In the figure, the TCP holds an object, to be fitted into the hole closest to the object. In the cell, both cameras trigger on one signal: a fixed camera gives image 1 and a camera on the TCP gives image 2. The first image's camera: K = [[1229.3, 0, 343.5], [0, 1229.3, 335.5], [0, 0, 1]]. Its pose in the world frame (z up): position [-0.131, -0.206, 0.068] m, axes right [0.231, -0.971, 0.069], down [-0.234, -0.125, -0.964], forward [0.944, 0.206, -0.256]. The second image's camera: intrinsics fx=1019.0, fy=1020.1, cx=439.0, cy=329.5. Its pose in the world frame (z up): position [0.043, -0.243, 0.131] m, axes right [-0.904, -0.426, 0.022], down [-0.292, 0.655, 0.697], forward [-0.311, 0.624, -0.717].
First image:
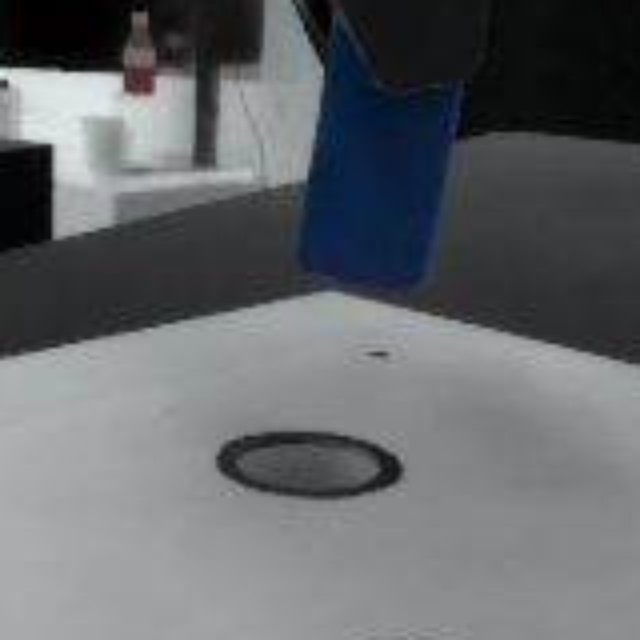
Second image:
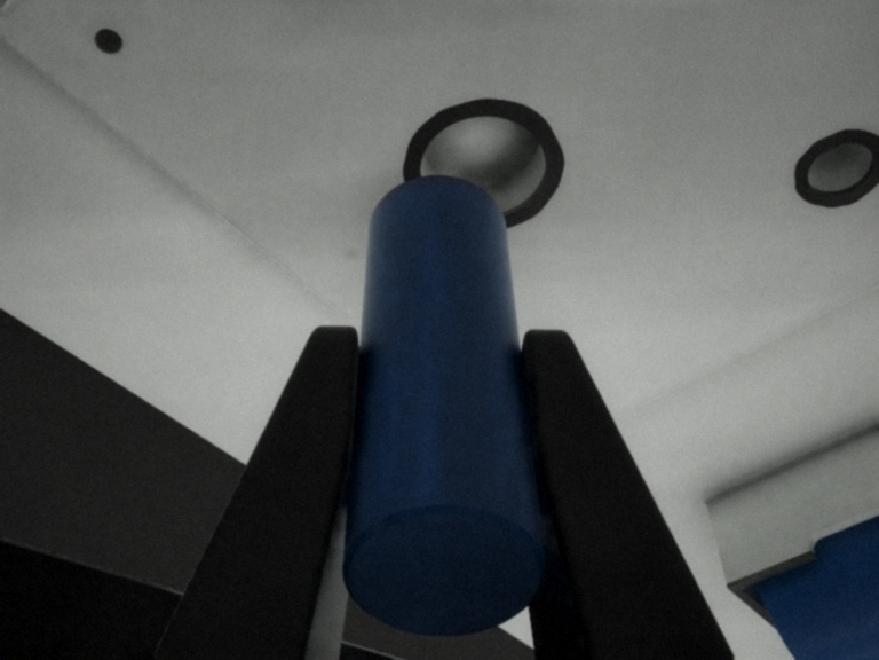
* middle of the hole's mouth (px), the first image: [307, 462]
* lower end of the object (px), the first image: [360, 275]
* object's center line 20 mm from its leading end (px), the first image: [390, 107]
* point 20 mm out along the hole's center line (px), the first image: [318, 297]
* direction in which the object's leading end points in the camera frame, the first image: [-0.17, 0.96, 0.22]
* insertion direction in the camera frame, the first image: [-0.07, 0.96, 0.26]
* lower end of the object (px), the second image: [437, 233]
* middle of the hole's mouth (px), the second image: [483, 170]
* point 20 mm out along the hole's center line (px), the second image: [491, 265]
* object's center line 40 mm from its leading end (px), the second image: [441, 484]
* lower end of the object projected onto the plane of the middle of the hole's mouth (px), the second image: [434, 131]
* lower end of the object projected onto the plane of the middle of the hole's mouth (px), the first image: [348, 442]

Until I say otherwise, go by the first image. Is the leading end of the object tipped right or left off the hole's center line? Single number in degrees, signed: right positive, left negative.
-6

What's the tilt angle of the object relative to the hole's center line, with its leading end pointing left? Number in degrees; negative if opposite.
6

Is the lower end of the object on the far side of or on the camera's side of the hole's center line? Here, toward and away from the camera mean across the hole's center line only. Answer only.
far side

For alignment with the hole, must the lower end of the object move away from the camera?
no

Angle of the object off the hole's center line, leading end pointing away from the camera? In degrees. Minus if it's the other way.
-2

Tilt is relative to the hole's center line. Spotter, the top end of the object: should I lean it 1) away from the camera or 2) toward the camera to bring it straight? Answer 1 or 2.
2
